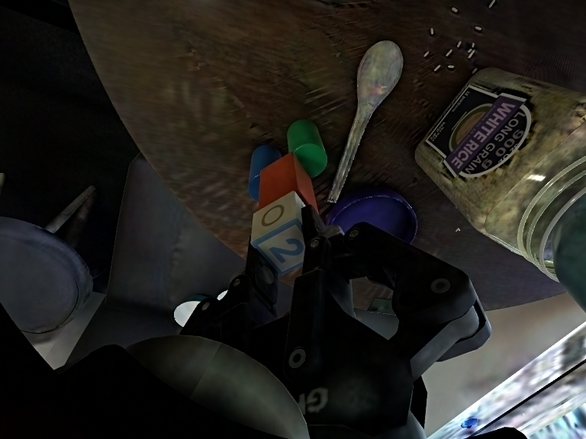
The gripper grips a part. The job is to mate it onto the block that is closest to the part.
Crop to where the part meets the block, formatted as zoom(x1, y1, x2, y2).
zoom(220, 180, 330, 290)
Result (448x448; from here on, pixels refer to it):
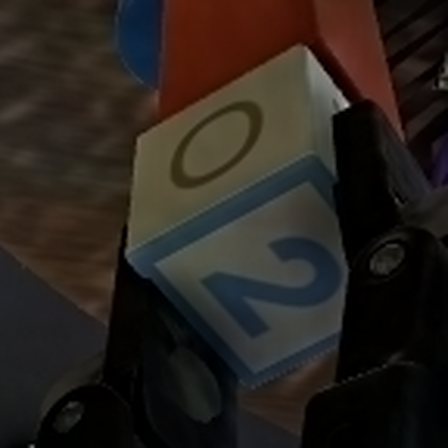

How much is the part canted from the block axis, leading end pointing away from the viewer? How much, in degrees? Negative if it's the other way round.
0

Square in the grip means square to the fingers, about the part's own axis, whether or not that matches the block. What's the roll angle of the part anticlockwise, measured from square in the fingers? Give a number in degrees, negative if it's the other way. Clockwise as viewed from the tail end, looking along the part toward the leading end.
1

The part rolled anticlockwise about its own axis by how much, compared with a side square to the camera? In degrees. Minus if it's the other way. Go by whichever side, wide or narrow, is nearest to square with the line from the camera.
30

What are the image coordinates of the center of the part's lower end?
[272, 156]

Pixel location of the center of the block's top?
[285, 148]

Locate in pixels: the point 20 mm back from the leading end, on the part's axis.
[276, 235]

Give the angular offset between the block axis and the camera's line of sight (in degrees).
34

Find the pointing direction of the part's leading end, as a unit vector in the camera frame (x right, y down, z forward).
[-0.05, -0.56, 0.82]

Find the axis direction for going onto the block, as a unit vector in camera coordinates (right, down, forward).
[-0.06, -0.56, 0.83]

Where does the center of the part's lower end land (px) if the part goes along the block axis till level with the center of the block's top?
[271, 149]

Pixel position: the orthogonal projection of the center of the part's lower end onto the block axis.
[286, 155]

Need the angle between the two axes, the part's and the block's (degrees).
1
